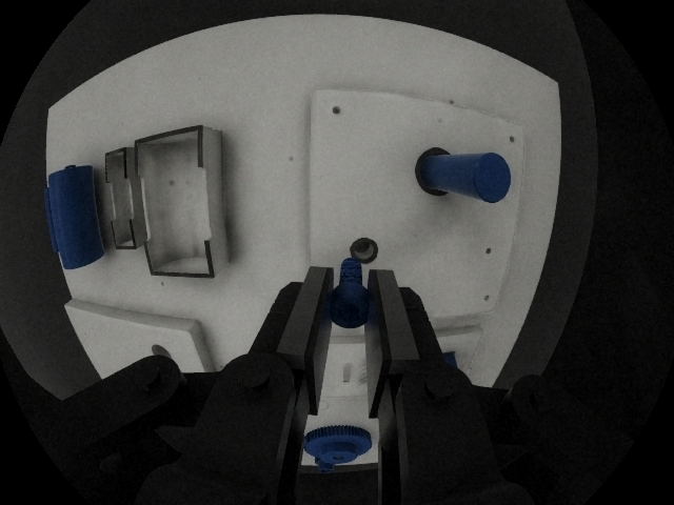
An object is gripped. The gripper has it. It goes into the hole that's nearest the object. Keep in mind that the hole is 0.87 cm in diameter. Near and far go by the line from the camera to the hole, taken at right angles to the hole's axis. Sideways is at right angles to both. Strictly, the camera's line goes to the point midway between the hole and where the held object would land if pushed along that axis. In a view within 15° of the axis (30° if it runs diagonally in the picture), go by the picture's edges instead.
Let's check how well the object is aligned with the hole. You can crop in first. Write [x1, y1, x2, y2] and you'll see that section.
[280, 220, 400, 340]
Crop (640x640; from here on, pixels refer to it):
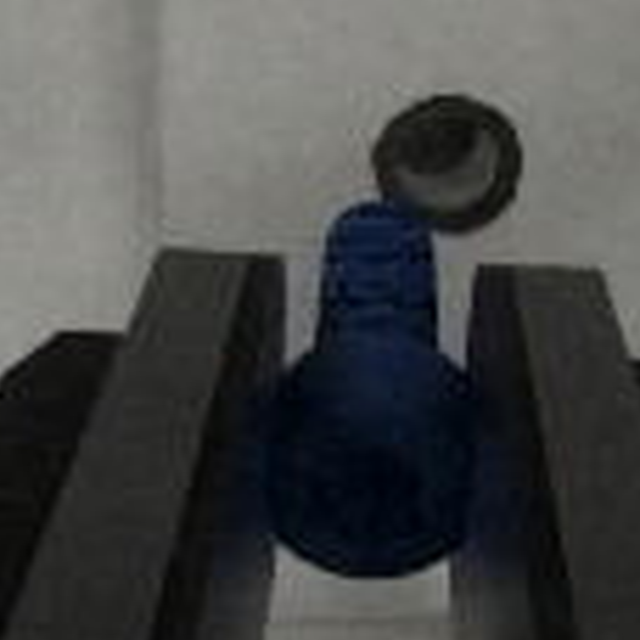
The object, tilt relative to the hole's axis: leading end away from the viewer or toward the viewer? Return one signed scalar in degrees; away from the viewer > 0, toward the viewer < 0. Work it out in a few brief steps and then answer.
If it were straight, the object would be seen about 24° from end-on
It's seen about 29° from end-on
Its back end leans 29 - 24 = 5° away from the viewer, so its leading end points toward the viewer
Answer: -5
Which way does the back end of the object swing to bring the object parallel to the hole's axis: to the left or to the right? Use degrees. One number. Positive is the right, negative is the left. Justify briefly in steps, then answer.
Leading end at [379, 248]
20 mm back along its center line: [374, 415]
If it were straight, that would be at [414, 381]
The difference has a component of 50.0 px to the left
At about 17.11 px/mm, that's 50.0 / 17.11 = 2.9 mm
Its back end leans asin(2.9 / 20) = 8° that way, so its leading end points to the right
Answer: 8
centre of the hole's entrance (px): [449, 166]
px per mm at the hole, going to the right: 11.8
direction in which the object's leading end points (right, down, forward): [0.07, -0.44, 0.90]
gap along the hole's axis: 16.9 mm
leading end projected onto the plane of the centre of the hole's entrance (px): [359, 171]
